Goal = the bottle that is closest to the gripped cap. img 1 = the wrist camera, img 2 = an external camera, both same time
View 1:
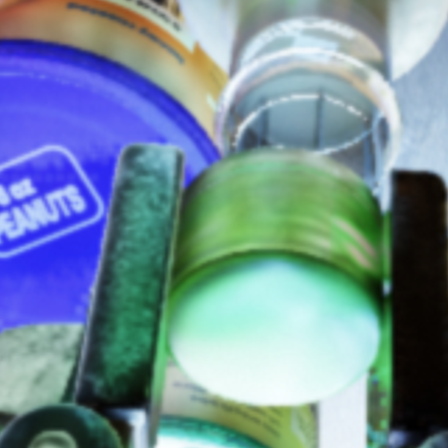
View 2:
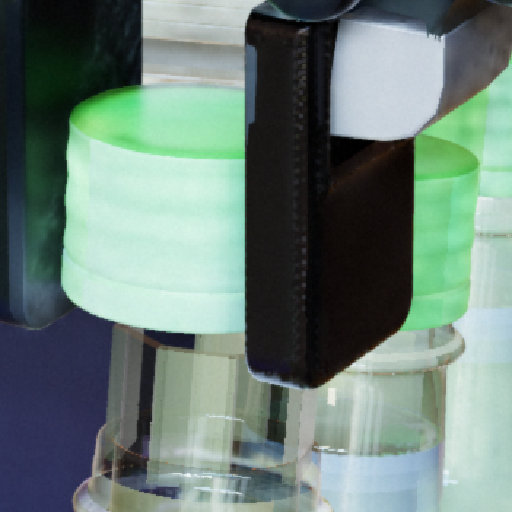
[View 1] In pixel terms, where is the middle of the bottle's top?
[304, 211]
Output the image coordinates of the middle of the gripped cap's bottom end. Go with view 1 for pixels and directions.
[279, 227]
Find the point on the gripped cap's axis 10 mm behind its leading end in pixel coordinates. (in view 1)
[275, 285]
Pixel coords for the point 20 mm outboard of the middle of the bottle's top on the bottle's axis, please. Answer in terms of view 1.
[299, 321]
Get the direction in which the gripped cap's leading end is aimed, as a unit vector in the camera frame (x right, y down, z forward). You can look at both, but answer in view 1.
[-0.01, -0.60, 0.80]
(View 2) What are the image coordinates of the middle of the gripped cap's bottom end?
[193, 291]
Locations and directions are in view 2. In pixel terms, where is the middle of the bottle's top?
[218, 329]
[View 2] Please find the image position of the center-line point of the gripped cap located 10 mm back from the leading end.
[198, 193]
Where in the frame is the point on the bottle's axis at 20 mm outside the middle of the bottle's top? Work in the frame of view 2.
[234, 129]
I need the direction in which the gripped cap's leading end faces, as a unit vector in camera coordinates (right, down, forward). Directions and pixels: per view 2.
[-0.06, 0.95, 0.32]
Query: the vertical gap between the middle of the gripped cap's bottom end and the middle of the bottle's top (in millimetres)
3.3
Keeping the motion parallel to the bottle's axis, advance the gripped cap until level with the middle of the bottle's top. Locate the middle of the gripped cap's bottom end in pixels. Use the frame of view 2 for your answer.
[191, 323]
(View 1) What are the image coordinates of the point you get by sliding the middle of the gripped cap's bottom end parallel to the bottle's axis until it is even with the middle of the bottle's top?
[280, 210]
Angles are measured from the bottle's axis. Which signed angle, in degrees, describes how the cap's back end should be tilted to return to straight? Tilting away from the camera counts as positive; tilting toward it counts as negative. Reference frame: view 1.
-4°
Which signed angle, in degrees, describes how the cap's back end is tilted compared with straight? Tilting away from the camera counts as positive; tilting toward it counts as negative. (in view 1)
+4°
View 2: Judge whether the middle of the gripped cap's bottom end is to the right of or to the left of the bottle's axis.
Left
